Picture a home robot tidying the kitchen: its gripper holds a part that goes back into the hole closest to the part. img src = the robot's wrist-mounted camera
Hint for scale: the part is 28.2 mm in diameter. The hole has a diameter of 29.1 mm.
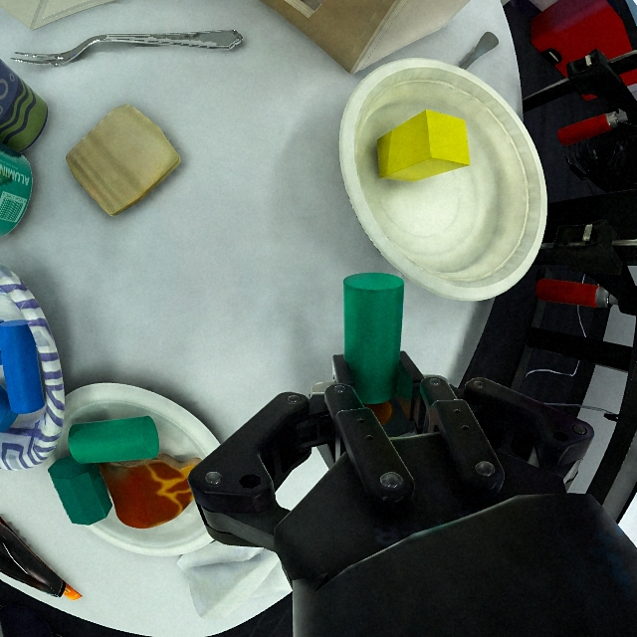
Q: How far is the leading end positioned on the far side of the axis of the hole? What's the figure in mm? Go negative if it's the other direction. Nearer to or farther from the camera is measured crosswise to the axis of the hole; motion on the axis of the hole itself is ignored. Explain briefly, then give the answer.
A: Leading end at [370, 388], hole at [364, 408]
Gap along the axis ≈ 7.7 mm
Pushed straight in, it lands at [369, 399]
Its miss has a component of 9.5 px away from the camera
Scale that way ≈ 1.16 px/mm
Offset = 9.5 / 1.16 = 8.2 mm
Answer: 8.2

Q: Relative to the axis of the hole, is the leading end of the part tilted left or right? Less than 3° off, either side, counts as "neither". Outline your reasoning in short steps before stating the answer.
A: Leading end at [370, 388]
50 mm back along its center line: [373, 299]
If it were straight, that would be at [374, 300]
The difference has a component of 1.2 px left
At about 2.14 px/mm, that's 1.2 / 2.14 = 0.6 mm
Its rear end leans asin(0.6 / 50) = 1° that way, so its leading end points right
Answer: neither

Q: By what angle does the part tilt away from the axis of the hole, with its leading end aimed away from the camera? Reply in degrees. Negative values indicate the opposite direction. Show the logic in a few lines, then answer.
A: Leading end at [370, 388]
50 mm back along its center line: [373, 299]
If it were straight, that would be at [374, 300]
The difference has a component of 0.5 px away from the camera
At about 0.76 px/mm, that's 0.5 / 0.76 = 0.7 mm
Its rear end leans asin(0.7 / 50) = 1° that way, so its leading end points towards the camera
Answer: -1
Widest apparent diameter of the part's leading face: 53 px
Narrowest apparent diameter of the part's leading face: 30 px
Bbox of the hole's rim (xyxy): [336, 392, 391, 427]
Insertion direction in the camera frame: [0.04, 0.91, 0.40]
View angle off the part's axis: 55°
